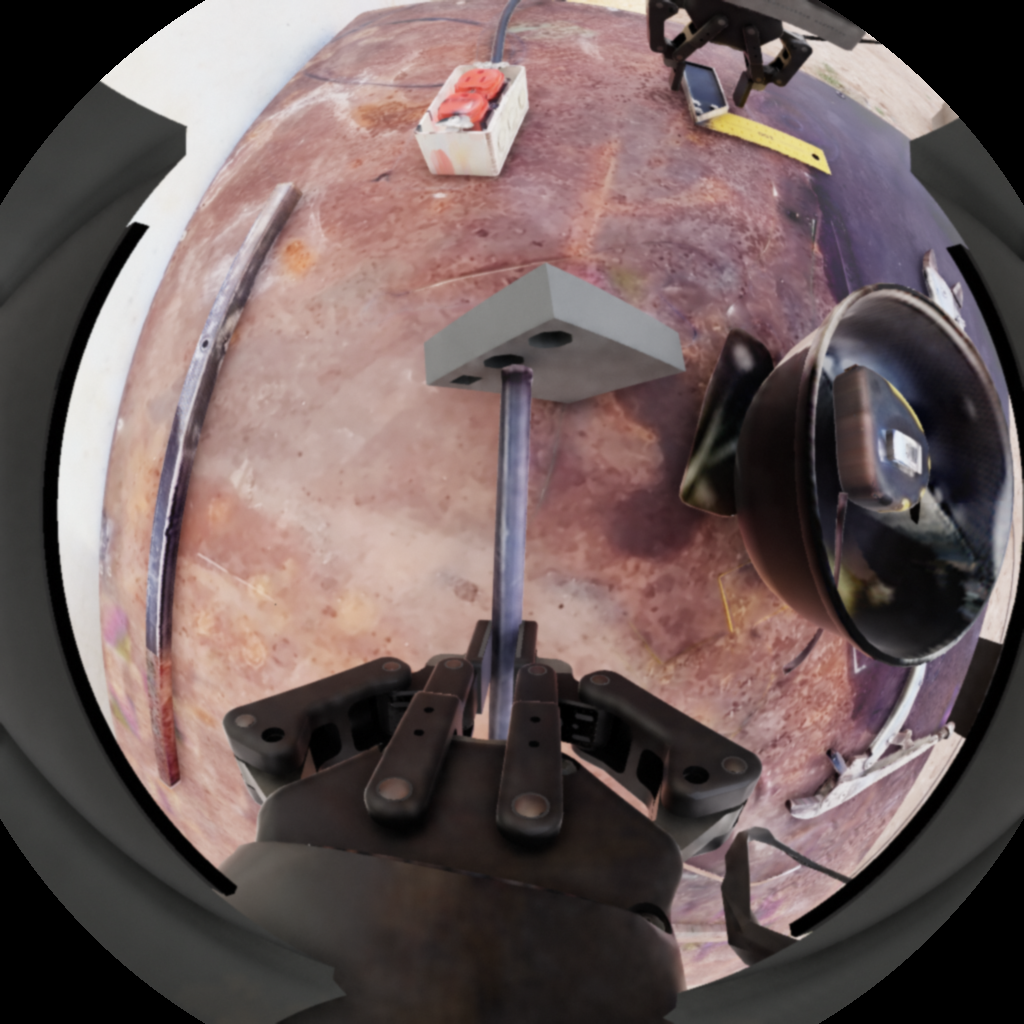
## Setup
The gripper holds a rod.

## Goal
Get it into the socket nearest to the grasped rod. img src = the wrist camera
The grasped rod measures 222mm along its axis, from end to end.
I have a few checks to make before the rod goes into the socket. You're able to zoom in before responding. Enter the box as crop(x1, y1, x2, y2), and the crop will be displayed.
crop(430, 310, 590, 470)
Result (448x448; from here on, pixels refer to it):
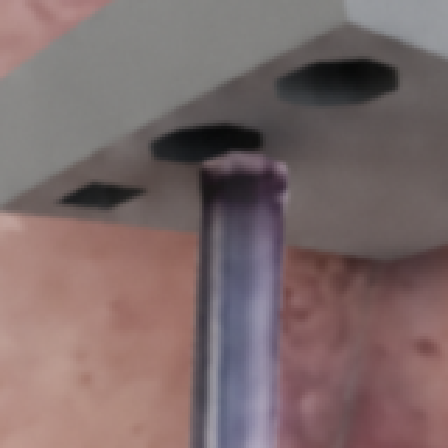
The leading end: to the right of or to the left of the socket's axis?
right
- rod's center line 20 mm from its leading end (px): (239, 298)
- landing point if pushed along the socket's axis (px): (242, 143)
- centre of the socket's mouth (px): (206, 144)
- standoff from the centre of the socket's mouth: 2.9 mm
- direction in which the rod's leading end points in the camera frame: [0.04, -1.00, -0.02]
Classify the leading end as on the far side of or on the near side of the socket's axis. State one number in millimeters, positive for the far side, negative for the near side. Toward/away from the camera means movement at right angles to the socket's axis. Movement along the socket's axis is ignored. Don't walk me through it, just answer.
0.9
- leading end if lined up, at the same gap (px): (208, 163)
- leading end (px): (244, 161)
